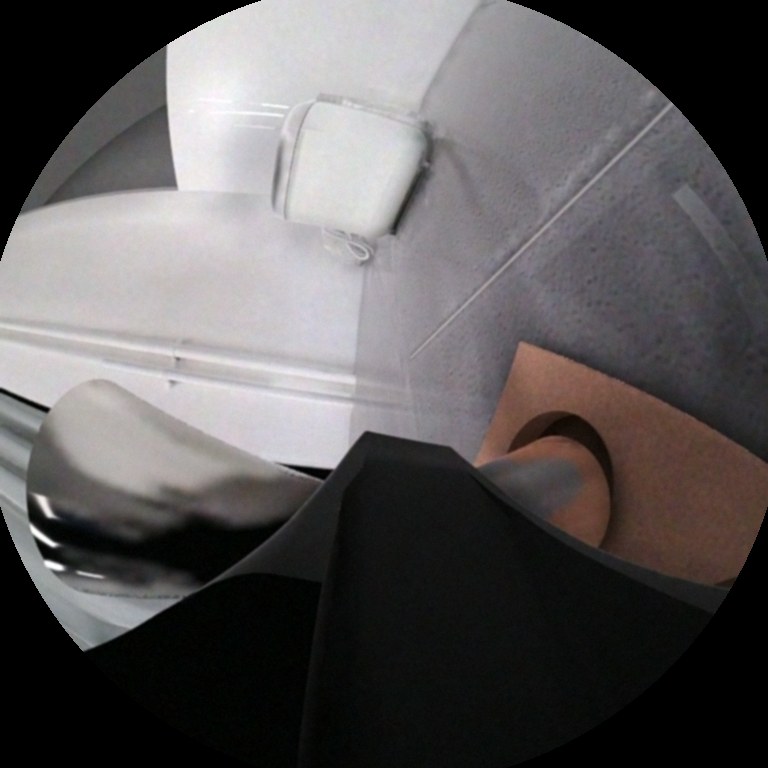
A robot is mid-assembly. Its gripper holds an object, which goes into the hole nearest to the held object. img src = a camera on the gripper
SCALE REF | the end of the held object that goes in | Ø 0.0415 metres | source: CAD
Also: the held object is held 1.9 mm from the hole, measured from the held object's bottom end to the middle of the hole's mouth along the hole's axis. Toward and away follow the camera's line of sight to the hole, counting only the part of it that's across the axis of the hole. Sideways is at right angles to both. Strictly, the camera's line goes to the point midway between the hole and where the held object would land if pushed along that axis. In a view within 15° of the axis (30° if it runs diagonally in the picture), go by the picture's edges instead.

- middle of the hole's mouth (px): (548, 484)
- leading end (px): (550, 505)
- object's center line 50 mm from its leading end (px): (388, 529)
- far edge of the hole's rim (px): (501, 493)
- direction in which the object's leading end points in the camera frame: [0.95, 0.12, 0.28]
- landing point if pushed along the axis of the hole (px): (553, 504)
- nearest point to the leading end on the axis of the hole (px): (545, 485)
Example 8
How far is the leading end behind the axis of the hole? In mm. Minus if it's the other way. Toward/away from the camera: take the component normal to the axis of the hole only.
-1.3
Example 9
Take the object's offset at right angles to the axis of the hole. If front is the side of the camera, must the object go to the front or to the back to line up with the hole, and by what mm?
To the back, 1.3 mm.
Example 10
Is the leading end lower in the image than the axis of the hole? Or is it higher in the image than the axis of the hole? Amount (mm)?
lower, 6.5 mm
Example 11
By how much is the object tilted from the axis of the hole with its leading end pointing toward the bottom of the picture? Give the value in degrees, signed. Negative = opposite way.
-1
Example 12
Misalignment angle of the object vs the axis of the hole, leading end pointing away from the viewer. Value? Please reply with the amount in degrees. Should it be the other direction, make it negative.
-1
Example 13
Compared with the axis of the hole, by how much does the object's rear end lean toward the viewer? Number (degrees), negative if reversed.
-1
